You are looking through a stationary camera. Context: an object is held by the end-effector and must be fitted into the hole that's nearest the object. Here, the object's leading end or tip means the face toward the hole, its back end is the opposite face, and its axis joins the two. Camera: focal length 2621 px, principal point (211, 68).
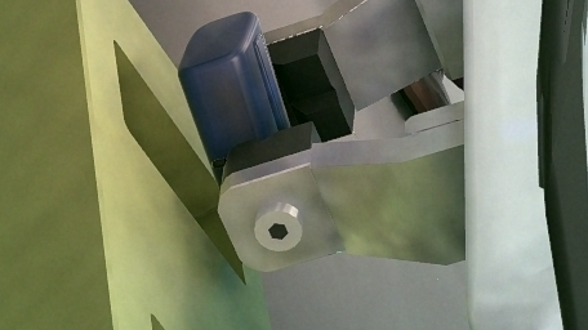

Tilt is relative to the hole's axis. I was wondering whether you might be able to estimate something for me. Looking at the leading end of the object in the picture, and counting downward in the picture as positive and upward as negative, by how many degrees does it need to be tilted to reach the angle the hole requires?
+13°

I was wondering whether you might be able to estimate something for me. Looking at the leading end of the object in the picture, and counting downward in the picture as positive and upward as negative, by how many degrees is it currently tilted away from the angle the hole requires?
-13°

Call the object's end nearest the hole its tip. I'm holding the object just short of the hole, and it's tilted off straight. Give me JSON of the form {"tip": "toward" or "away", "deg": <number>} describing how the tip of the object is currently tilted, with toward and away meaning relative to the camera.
{"tip": "away", "deg": 3}

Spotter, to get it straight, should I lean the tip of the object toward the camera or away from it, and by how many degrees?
Toward the camera, 3°
